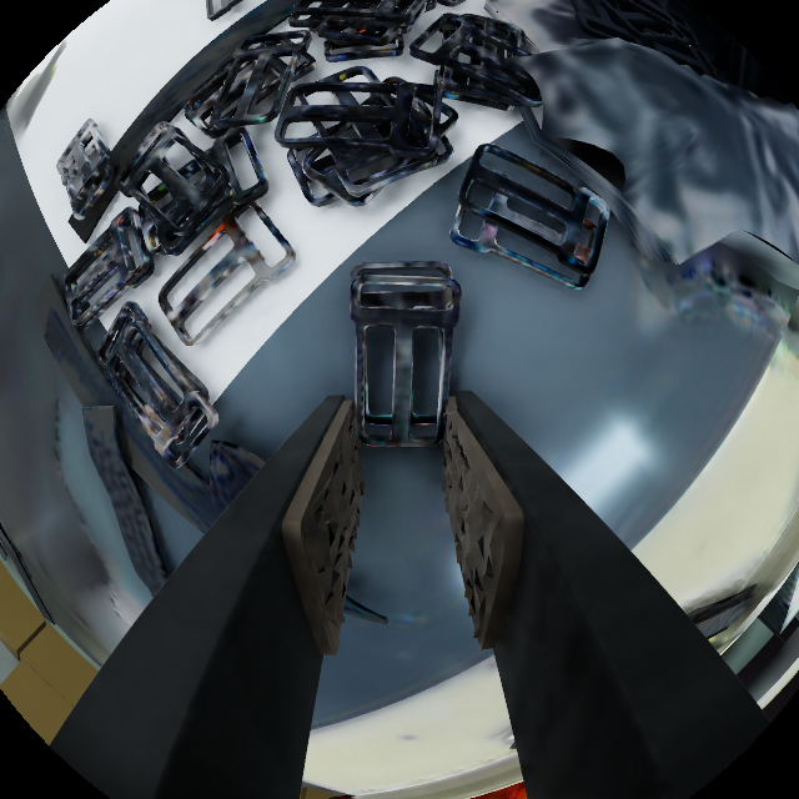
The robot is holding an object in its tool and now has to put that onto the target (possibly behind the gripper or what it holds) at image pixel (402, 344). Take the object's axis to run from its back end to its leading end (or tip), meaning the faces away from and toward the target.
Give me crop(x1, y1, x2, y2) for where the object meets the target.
crop(200, 220, 520, 540)
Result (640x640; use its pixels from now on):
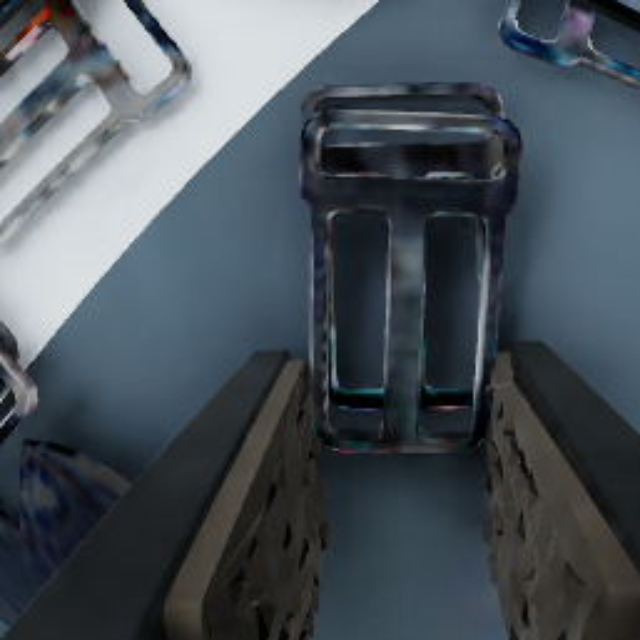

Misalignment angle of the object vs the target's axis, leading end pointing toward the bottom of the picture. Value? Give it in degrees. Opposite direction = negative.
-5

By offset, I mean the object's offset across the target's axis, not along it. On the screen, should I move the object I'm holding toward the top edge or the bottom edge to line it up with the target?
top

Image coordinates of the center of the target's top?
(405, 247)

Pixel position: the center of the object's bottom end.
(406, 287)

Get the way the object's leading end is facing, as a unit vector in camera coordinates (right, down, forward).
[-0.01, -0.28, 0.96]

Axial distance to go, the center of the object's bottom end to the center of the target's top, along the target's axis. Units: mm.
Hard to tell when looking along the axis: roughly 0 to 6 mm. A side view would help.

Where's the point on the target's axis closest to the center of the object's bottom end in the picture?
(405, 248)

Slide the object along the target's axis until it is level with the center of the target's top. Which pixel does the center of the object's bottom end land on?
(405, 285)
